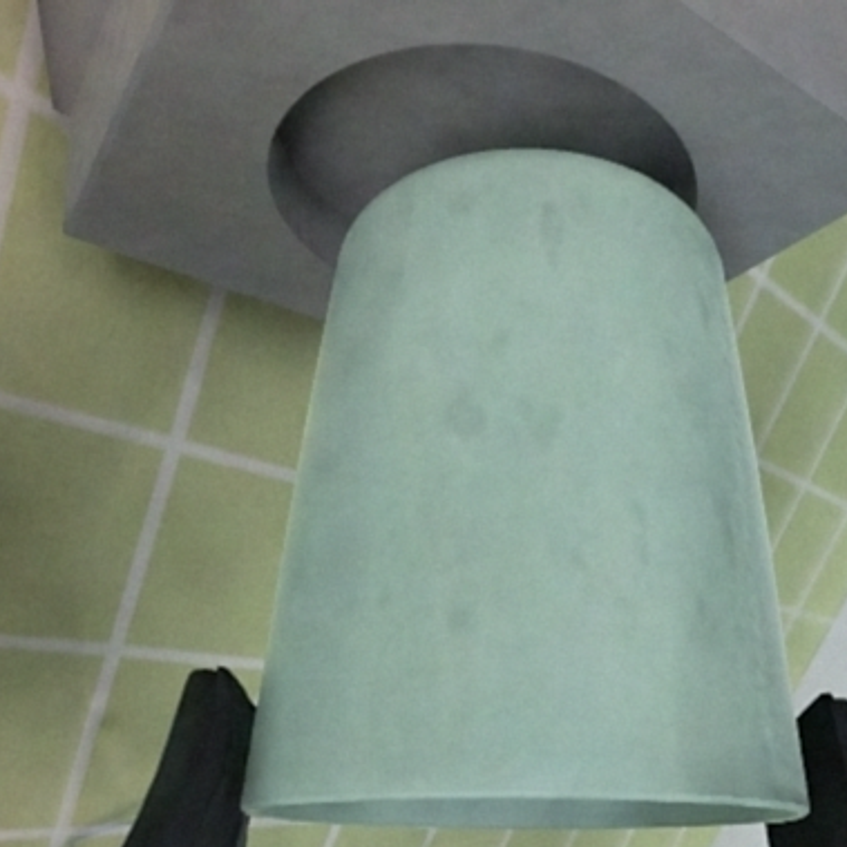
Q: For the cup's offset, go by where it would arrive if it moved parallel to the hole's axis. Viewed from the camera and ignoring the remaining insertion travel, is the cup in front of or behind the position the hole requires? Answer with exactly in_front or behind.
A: behind

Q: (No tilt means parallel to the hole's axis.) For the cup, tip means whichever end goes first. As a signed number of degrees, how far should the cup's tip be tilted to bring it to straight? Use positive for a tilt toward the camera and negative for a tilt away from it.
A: +4°

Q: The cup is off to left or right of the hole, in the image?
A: Right

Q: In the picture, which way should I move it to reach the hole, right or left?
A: left
